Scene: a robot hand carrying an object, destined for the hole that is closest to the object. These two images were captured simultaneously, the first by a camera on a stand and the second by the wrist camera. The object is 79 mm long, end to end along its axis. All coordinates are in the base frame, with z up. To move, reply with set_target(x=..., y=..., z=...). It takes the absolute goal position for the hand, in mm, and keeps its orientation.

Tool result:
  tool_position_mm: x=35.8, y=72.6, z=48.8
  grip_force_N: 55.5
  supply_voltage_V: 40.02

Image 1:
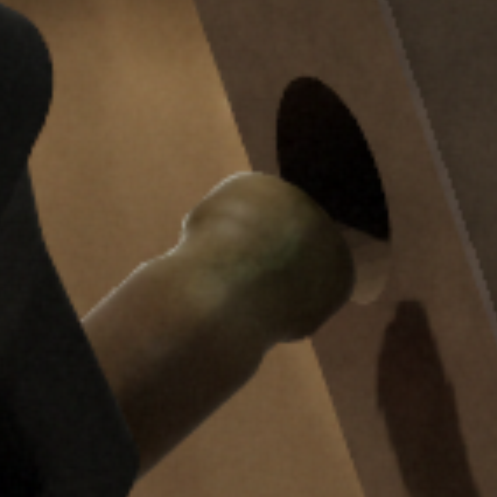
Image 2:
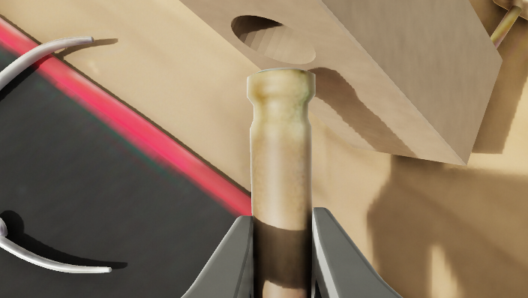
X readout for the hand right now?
35.8 mm
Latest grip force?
55.5 N
